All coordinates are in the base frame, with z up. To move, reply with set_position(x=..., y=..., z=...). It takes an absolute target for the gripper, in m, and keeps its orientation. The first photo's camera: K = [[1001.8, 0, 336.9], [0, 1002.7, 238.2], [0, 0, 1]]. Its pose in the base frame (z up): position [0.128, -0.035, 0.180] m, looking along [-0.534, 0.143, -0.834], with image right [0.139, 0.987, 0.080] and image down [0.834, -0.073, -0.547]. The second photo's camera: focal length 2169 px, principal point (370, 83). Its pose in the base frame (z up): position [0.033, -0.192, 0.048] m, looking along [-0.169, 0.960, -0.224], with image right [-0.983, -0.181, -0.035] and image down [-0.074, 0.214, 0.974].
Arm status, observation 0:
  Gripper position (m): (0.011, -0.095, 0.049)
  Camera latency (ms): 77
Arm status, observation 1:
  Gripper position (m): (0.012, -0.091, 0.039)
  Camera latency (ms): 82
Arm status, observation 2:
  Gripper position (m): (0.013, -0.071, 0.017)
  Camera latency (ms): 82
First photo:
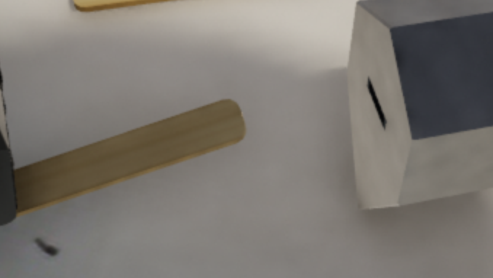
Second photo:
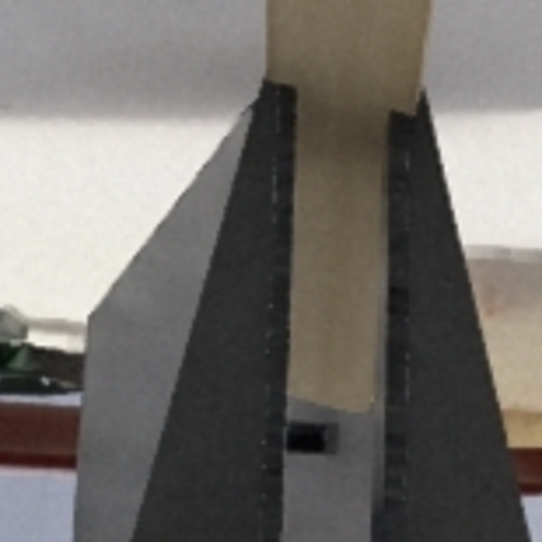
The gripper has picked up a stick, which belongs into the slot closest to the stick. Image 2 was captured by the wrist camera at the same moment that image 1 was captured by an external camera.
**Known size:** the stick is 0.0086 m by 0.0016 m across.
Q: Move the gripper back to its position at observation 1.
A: set_position(x=0.012, y=-0.091, z=0.039)
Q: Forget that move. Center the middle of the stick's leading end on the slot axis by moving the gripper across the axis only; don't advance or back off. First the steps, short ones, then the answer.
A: Now at (0.013, -0.071, 0.017)
Move by (0.004, 0.001, 0.002)
x: 0.013 + 0.004 = 0.017
y: -0.071 + 0.001 = -0.070
z: 0.017 + 0.002 = 0.019
Answer: set_position(x=0.017, y=-0.070, z=0.019)
